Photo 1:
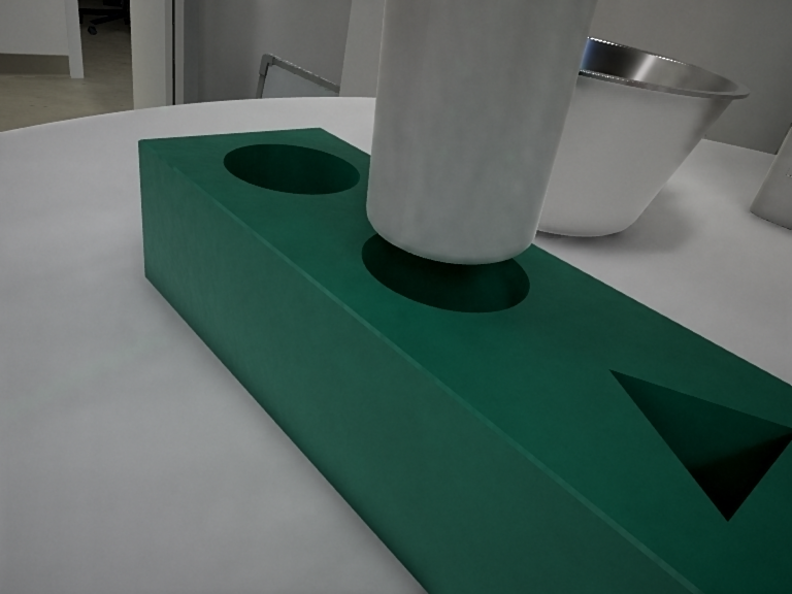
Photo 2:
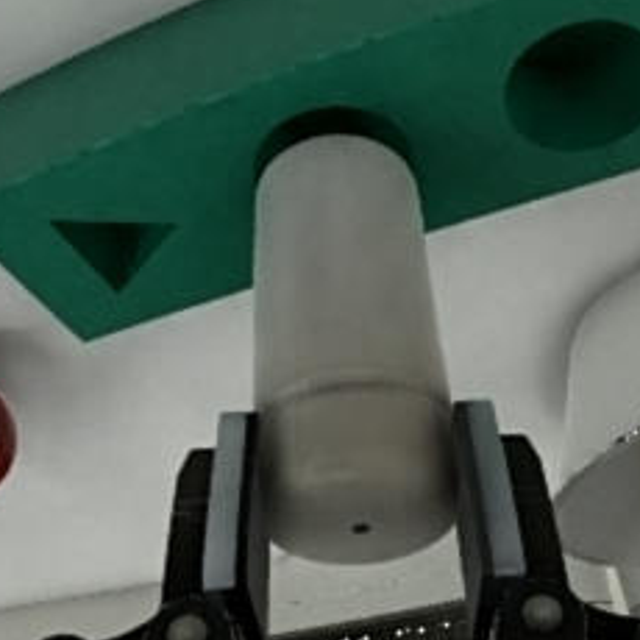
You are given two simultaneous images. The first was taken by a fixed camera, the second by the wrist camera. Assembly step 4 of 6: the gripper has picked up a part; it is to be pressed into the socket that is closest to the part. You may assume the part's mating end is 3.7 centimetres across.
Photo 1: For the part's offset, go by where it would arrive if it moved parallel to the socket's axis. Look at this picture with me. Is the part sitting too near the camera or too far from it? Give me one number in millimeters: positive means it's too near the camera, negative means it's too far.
+1.0 mm

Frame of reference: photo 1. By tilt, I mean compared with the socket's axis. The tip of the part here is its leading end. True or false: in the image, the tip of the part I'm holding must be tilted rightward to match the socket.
False

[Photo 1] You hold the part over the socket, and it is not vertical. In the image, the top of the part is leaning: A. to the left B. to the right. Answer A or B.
A

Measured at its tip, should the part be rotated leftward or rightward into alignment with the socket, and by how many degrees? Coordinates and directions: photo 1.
Leftward, 3°

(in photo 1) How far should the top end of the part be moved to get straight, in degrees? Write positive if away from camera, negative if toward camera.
+3°

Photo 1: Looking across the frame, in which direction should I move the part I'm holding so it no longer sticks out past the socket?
To the right.

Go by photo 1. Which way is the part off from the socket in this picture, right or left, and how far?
Left, 1.4 mm

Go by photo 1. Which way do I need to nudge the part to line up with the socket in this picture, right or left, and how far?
Right, 1.4 mm
